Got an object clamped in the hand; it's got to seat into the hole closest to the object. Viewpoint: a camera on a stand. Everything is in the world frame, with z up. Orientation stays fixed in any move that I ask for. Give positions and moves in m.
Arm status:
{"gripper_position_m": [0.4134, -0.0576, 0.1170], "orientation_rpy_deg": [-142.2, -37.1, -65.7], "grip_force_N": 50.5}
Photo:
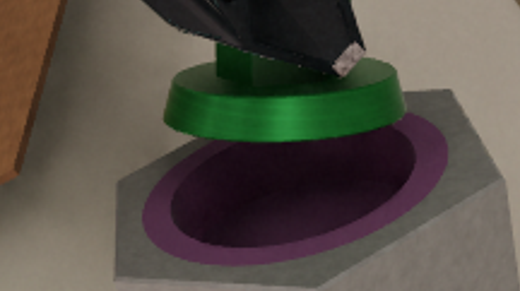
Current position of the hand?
[0.4134, -0.0576, 0.1170]
